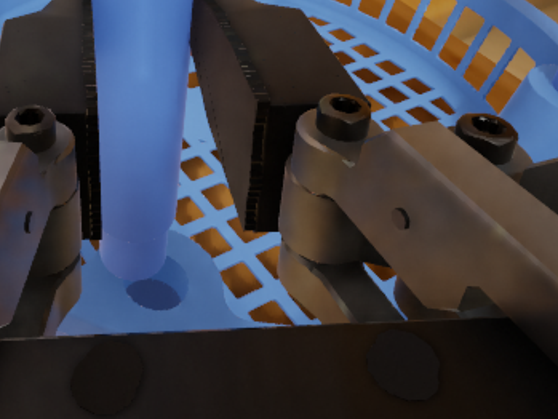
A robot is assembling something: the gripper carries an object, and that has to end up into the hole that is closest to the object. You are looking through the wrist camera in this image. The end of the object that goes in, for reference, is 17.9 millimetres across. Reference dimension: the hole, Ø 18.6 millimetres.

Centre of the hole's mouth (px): [155, 280]
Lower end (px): [133, 252]
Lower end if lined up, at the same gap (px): [160, 246]
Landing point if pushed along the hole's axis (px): [129, 286]
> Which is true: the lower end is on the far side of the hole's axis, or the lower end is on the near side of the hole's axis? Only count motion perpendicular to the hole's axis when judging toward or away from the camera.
Near side
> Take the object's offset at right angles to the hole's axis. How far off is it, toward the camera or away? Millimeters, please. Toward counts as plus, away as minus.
+3 mm
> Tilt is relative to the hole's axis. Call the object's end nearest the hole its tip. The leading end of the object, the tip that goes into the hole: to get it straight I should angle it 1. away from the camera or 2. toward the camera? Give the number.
2
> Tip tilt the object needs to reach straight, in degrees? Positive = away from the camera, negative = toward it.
-6°
